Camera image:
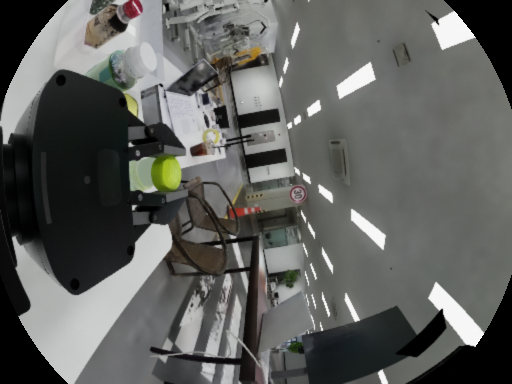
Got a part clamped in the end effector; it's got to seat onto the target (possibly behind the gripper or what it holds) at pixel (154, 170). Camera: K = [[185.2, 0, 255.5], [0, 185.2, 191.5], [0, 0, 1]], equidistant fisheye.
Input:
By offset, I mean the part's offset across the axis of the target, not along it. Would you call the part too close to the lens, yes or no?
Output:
Yes
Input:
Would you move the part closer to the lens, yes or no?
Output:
No
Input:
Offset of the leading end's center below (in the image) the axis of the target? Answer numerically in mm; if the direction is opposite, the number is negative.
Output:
4.7
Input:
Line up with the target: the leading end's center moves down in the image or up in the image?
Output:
Up
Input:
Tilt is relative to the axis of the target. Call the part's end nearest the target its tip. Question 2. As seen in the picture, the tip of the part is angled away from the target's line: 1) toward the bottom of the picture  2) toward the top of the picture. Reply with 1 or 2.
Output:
2
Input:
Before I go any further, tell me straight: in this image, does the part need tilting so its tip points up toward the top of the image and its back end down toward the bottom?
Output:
No
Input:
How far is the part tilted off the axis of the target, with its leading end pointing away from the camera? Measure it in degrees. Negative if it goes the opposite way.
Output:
7
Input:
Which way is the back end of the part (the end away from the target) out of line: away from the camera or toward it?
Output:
Toward it
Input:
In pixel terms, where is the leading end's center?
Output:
(162, 173)
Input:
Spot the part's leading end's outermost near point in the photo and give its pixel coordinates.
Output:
(151, 176)
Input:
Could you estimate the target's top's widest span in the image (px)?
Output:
28
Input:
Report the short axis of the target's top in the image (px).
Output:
15
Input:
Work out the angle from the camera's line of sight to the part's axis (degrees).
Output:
52
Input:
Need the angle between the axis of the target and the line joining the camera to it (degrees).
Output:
57
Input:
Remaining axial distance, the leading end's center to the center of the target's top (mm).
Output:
11.0 mm
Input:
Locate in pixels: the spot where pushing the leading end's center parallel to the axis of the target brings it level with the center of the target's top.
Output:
(152, 176)
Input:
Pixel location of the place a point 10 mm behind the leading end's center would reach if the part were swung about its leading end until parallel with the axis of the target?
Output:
(171, 171)
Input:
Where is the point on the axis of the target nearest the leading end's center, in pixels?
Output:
(164, 167)
